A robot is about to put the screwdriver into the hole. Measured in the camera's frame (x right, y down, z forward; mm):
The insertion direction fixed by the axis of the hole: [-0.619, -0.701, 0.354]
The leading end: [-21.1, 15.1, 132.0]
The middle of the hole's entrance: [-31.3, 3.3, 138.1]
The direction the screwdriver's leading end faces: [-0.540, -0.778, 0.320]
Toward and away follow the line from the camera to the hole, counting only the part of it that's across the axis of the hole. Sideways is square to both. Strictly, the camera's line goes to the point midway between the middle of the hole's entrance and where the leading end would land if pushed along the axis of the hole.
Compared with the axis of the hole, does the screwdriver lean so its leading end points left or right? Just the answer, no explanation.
Right
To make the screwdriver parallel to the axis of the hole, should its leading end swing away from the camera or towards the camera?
Away
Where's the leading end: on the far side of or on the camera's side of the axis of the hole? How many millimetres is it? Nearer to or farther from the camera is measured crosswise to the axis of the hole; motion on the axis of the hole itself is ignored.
0 mm
